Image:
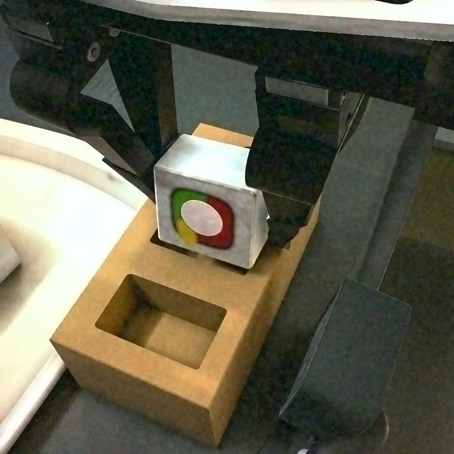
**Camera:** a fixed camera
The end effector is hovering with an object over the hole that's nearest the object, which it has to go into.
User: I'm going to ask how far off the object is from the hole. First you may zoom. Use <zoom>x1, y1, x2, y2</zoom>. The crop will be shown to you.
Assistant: <zoom>140, 120, 380, 360</zoom>
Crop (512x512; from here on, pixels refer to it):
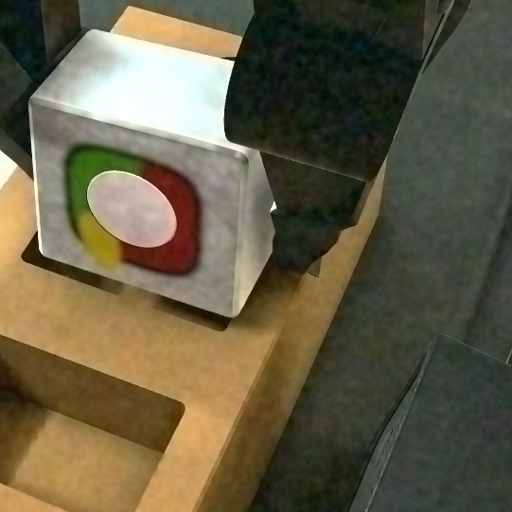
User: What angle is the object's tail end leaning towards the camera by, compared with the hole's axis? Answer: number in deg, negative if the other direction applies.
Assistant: -8
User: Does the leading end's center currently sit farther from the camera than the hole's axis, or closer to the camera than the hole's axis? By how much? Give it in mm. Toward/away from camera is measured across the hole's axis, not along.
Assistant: Closer, 3.5 mm
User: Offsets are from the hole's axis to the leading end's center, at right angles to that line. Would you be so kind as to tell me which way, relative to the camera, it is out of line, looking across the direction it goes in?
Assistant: Toward the camera
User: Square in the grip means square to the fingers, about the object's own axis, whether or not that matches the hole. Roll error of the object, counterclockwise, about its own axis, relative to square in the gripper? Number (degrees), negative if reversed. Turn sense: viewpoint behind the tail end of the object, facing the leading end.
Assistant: 4
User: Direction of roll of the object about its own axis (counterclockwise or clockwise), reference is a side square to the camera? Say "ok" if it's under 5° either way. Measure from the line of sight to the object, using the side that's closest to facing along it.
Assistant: Clockwise
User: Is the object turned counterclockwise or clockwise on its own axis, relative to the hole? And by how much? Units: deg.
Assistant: Counterclockwise, 1°
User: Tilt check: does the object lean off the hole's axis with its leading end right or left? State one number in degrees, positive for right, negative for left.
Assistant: -4
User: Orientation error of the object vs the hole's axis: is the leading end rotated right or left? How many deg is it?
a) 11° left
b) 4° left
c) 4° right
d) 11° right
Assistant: b
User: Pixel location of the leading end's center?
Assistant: (159, 249)
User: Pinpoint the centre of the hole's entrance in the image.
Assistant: (147, 244)
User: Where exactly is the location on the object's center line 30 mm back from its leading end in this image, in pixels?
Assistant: (160, 115)
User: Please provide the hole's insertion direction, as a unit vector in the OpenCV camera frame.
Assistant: [0.04, 0.61, 0.79]
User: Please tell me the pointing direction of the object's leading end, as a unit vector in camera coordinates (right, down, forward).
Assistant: [-0.02, 0.72, 0.69]
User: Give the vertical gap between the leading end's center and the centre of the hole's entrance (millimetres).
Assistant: 2.8 mm
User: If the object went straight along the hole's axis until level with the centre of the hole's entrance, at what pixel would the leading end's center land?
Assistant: (160, 259)
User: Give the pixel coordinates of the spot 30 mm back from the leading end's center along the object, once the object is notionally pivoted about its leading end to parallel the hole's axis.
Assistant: (148, 135)
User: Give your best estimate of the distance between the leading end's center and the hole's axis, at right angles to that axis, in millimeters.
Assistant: 4.1 mm
